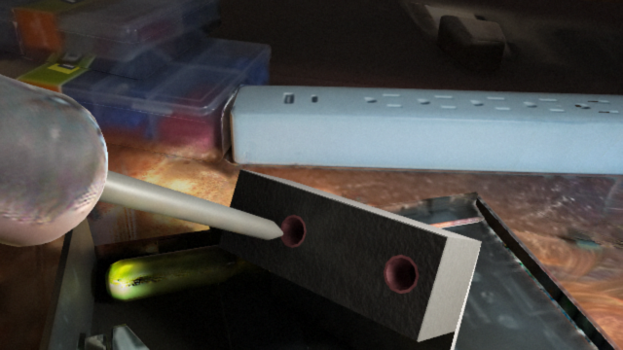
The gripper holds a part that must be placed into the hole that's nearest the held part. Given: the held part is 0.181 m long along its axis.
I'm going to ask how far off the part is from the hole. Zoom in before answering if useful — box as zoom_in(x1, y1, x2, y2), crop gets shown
zoom_in(180, 140, 340, 300)
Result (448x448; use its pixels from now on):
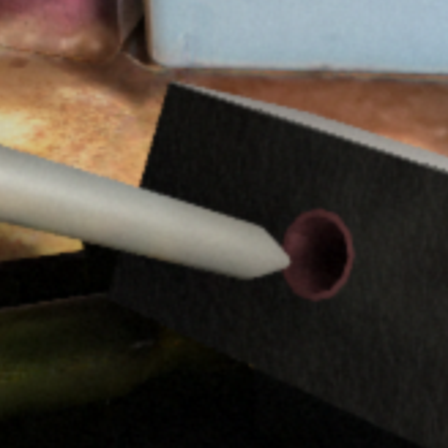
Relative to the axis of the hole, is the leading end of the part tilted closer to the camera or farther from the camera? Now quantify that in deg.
Farther, 11°
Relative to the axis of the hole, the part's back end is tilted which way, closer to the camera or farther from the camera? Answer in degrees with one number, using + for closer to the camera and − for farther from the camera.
+11
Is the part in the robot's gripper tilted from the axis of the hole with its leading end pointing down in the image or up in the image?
Down
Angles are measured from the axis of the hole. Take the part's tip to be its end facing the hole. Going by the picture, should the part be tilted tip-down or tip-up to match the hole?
tip-up
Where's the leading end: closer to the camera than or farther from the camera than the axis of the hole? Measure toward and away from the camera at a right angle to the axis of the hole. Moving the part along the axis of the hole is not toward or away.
Farther
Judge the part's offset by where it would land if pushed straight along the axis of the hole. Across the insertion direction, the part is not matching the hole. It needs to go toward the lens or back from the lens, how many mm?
Toward the lens, 1 mm.
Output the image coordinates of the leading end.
[283, 261]
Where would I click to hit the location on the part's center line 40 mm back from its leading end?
[60, 195]
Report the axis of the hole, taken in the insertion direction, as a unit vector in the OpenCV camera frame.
[0.57, 0.15, 0.81]
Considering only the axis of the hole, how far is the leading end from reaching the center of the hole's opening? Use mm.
4 mm
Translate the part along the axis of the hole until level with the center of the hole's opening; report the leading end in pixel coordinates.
[304, 263]
